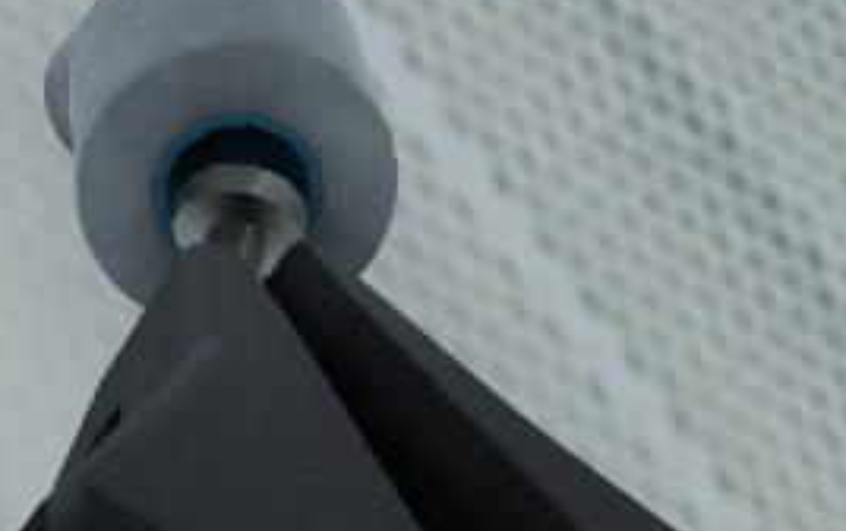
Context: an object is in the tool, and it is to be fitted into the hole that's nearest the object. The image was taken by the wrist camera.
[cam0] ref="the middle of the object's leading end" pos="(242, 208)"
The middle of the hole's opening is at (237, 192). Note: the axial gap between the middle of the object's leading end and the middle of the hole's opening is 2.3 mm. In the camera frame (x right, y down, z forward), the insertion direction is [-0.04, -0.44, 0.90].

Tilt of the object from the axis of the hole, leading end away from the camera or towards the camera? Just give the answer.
Towards

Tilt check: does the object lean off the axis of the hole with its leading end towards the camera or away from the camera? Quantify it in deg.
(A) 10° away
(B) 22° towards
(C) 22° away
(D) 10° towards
B

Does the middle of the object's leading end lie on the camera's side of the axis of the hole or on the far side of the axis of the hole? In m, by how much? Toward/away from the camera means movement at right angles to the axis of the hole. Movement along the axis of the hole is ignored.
0.000 m

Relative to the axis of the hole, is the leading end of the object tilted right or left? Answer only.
Right

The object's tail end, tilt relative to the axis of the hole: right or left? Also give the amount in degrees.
Left, 16°
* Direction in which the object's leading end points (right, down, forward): [0.16, -0.76, 0.63]
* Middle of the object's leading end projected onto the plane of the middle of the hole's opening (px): (239, 194)
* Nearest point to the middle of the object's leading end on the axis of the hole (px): (240, 205)
